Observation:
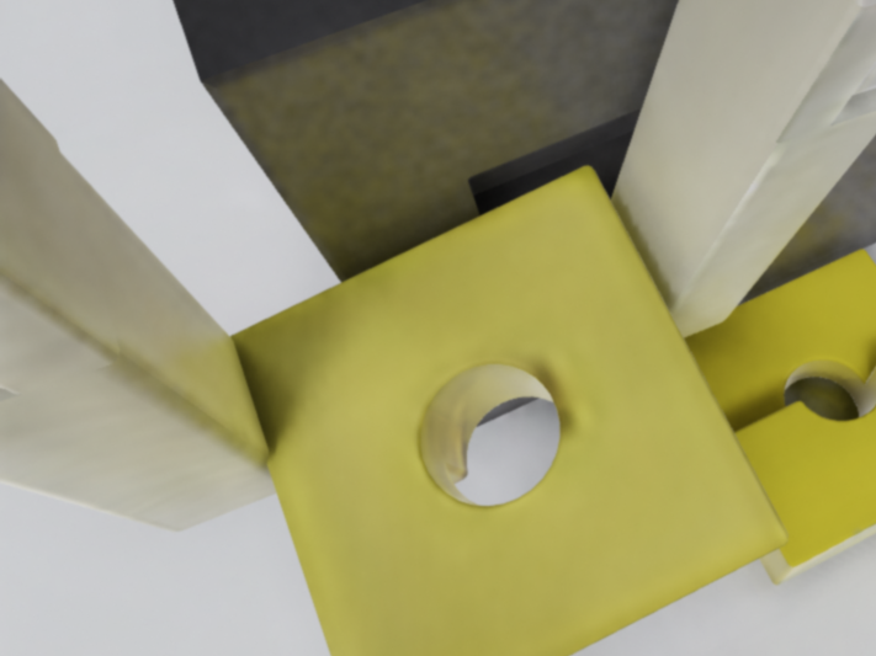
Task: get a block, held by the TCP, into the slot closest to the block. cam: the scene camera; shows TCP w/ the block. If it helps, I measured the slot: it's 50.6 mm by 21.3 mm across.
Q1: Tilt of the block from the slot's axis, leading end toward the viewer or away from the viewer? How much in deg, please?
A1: 7° toward

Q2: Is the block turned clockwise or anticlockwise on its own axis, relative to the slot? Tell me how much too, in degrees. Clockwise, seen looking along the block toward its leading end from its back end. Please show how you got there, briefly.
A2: Across its leading end, its midline runs from [266, 358] to [600, 196]
Matched to the slot, that would run from [254, 351] to [601, 207]
So it's rolled about 8° anticlockwise
Answer: 8° anticlockwise

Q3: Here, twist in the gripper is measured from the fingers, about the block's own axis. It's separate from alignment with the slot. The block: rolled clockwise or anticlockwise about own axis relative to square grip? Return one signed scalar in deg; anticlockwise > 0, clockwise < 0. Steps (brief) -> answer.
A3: Across its leading end, its midline runs from [266, 358] to [600, 196]
Square in the fingers, that would run from [245, 342] to [600, 219]
So it's rolled about 15° anticlockwise
Answer: +15

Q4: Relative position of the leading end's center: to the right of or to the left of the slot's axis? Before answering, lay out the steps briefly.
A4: Leading end at [435, 276], slot at [649, 156]
Gap along the axis ≈ 2.8 mm
Pushed straight in, it lands at [428, 260]
Its miss has a component of 244.3 px to the left
Scale that way ≈ 7.21 px/mm
Offset = 244.3 / 7.21 = 33.9 mm
Answer: left

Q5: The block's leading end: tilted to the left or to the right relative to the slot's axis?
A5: right

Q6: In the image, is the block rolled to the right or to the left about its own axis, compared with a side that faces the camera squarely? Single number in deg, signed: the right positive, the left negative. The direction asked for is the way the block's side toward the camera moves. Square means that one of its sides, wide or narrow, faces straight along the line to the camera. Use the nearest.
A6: -9
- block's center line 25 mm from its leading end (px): [507, 441]
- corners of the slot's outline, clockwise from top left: [467, 178], [816, 37], [792, 139], [496, 265]
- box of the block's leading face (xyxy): [223, 161, 609, 375]
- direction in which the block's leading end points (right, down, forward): [-0.44, -0.85, 0.30]
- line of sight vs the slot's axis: 57°
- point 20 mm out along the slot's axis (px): [718, 265]
